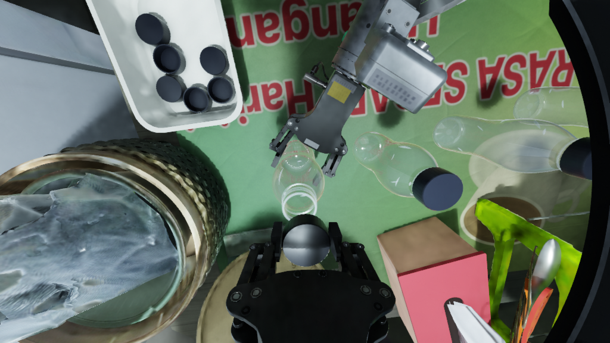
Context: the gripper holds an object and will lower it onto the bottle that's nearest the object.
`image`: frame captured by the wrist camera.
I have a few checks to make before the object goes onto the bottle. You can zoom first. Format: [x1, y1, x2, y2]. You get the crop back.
[250, 160, 370, 280]
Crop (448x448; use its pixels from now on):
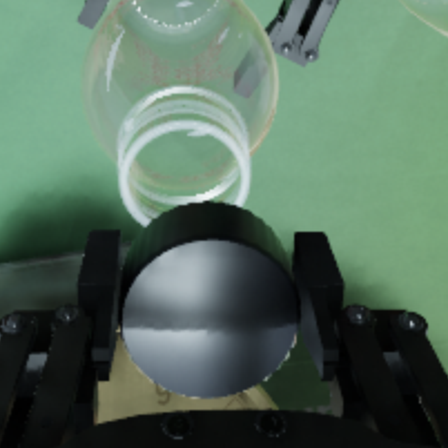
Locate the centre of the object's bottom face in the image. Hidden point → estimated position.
(206, 279)
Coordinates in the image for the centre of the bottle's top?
(185, 182)
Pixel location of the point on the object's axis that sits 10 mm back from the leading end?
(208, 301)
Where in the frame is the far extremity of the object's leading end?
(211, 354)
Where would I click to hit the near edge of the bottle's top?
(180, 121)
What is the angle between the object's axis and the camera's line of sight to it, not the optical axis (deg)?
29
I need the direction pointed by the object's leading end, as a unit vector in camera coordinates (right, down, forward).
[-0.05, -0.21, 0.98]
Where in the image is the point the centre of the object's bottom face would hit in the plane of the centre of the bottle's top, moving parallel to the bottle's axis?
(203, 240)
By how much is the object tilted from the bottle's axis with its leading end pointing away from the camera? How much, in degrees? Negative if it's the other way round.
6
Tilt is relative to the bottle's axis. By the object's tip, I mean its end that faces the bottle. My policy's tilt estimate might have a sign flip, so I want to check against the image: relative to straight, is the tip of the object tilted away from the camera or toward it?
The tip is tilted away from the camera.
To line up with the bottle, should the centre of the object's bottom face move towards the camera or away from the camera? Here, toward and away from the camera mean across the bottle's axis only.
Towards
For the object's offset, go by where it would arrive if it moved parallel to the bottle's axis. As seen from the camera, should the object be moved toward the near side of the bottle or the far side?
near
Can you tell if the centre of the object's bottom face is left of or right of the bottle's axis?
Right
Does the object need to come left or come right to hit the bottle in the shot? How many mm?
Left, 3.6 mm
